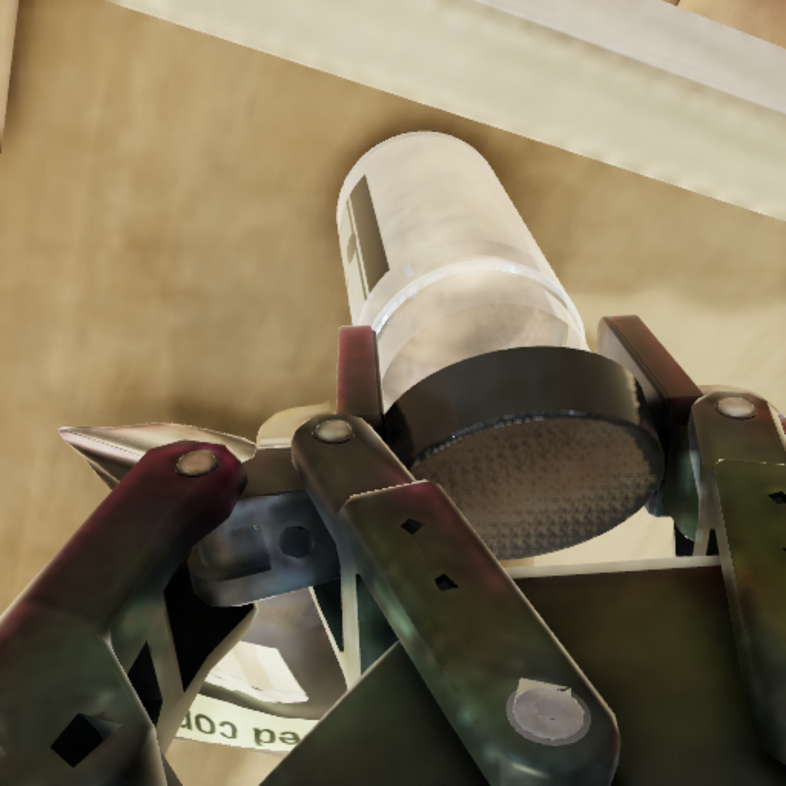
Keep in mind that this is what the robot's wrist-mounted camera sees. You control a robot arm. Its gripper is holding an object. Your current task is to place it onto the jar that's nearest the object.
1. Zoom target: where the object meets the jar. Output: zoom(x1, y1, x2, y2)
zoom(330, 180, 780, 630)
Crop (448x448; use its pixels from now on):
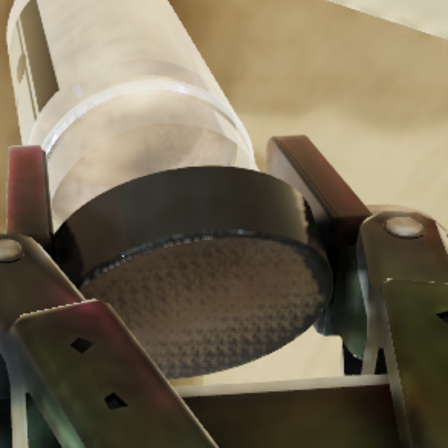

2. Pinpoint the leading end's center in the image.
(178, 251)

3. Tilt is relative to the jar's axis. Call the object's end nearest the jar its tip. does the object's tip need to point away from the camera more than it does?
yes

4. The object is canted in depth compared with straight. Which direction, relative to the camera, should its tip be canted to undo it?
Away from the camera

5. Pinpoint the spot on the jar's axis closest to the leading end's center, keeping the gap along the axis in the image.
(169, 257)

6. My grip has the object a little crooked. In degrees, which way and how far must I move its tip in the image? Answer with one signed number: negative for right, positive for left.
6°

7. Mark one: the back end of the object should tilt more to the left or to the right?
right

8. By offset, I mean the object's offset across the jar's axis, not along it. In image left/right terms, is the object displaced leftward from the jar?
No

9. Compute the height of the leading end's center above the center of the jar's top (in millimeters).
10

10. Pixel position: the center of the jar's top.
(157, 223)

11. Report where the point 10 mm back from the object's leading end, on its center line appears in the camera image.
(189, 303)

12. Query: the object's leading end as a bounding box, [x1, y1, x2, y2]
[44, 164, 312, 320]

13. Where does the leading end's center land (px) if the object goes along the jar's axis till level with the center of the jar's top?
(166, 217)
